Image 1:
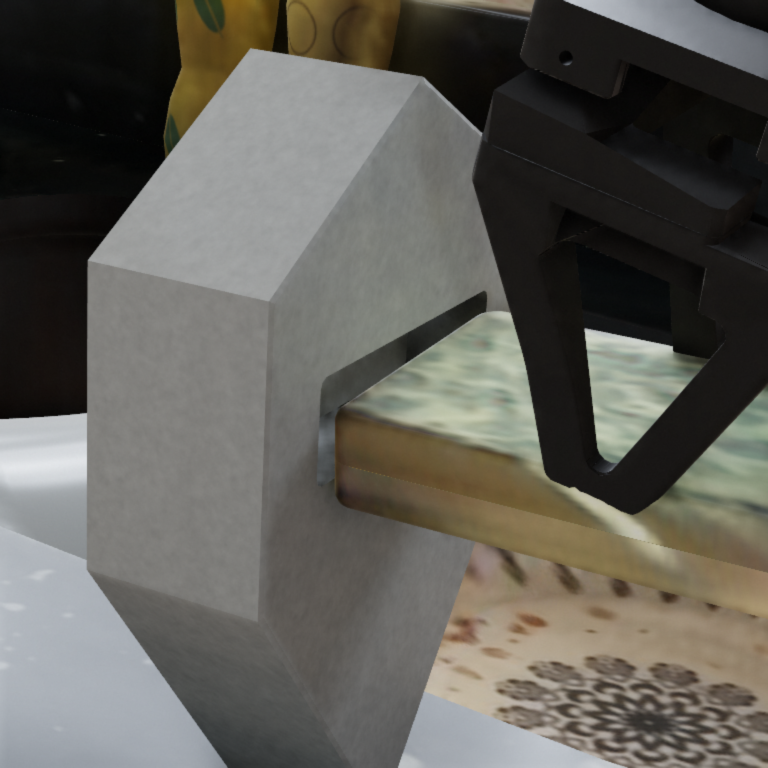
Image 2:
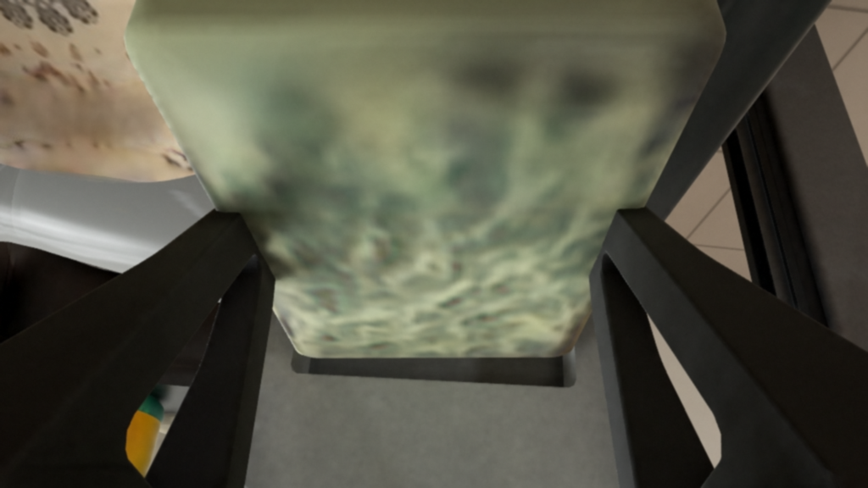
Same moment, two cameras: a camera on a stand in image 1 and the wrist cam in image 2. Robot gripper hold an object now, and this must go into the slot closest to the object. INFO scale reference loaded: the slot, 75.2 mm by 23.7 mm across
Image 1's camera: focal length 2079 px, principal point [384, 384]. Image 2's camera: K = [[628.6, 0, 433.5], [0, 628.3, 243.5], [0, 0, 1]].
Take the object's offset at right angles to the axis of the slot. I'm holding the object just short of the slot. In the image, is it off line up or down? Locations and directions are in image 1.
down

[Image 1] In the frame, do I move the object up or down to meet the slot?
up

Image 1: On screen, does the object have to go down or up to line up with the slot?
Up

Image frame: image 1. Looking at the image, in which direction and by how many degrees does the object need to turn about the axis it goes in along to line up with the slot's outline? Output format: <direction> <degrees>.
clockwise 3

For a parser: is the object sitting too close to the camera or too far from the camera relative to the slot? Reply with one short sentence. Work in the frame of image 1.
It is too far from the camera.
